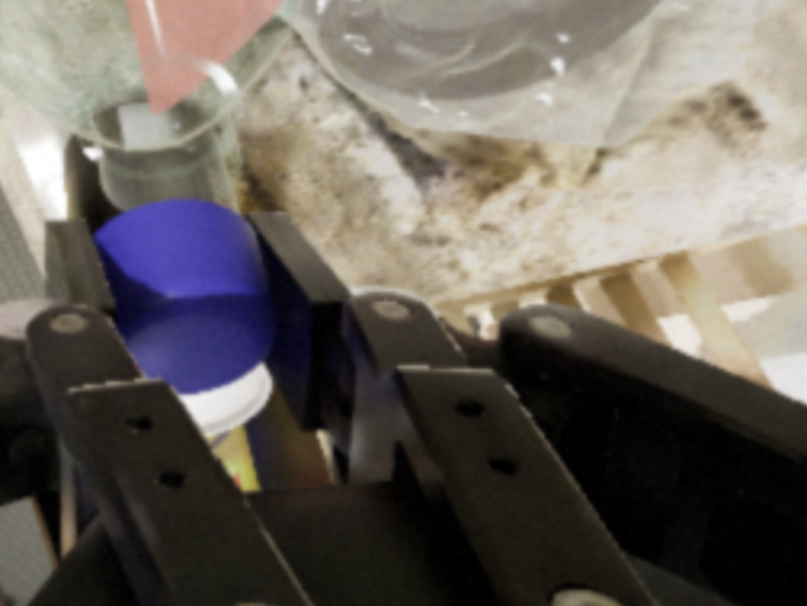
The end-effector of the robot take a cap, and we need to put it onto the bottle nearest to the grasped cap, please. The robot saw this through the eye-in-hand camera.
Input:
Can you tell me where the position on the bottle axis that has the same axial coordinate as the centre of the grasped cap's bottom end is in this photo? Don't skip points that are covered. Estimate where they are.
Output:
(184, 228)

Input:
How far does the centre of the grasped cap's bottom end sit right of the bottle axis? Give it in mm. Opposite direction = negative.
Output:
-4

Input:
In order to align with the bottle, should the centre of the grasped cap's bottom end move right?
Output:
Yes

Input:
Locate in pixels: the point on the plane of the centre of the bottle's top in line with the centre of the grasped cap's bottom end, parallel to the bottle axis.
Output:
(156, 202)

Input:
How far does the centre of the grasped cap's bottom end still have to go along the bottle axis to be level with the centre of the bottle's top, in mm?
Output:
13 mm

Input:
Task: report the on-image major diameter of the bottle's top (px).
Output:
143 px

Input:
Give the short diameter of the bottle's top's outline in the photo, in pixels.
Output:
99 px

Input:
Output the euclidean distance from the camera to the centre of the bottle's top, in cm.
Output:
17.3 cm

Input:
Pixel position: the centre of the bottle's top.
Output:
(171, 172)

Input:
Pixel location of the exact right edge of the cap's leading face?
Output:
(257, 240)

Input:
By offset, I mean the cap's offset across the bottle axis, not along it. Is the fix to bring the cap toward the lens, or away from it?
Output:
Toward the lens, 7 mm.

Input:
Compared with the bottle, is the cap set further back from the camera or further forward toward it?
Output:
Further back

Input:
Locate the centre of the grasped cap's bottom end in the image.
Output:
(168, 258)

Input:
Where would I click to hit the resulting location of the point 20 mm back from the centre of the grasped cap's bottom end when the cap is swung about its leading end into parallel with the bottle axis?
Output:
(188, 354)

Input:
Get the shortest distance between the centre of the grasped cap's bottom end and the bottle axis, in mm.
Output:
8 mm
